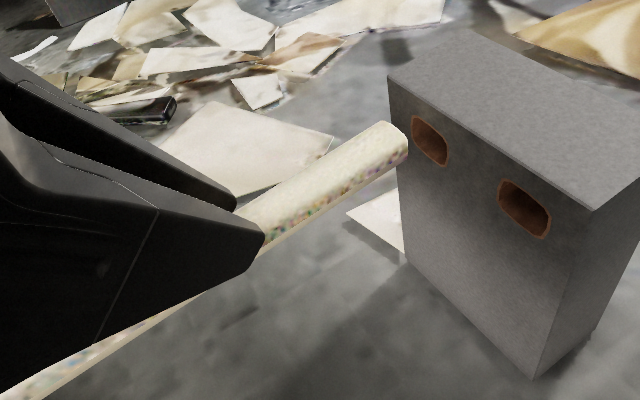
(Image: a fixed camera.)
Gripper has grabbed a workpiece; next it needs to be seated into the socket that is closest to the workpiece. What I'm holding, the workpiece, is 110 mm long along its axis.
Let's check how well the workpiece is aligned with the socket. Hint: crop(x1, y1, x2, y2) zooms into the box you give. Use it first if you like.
crop(230, 0, 500, 270)
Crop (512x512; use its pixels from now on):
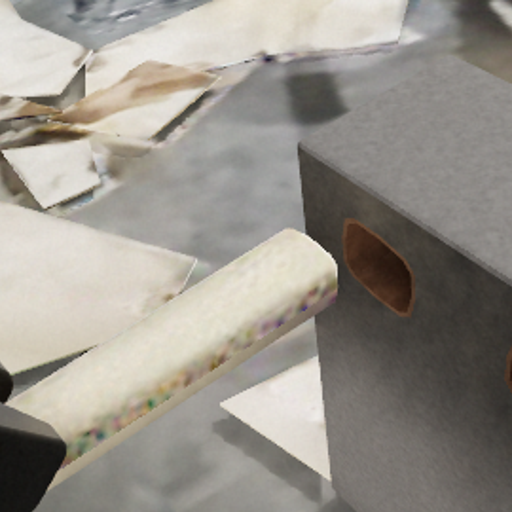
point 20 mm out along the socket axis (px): [267, 338]
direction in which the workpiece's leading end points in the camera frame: [0.81, -0.53, 0.25]
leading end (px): [317, 260]
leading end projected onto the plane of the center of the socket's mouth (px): [369, 227]
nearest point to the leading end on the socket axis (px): [327, 300]

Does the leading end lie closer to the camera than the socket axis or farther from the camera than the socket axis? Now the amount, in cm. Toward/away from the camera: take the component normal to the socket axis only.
closer, 0.43 cm
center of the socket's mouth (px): [377, 268]

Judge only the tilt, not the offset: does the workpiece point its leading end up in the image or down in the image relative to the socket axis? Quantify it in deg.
up, 1°
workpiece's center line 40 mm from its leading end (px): [73, 416]

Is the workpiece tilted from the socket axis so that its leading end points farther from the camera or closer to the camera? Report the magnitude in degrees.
0°

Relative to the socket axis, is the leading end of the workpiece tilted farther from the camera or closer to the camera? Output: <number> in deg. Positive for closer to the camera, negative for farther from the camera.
0
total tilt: 1°
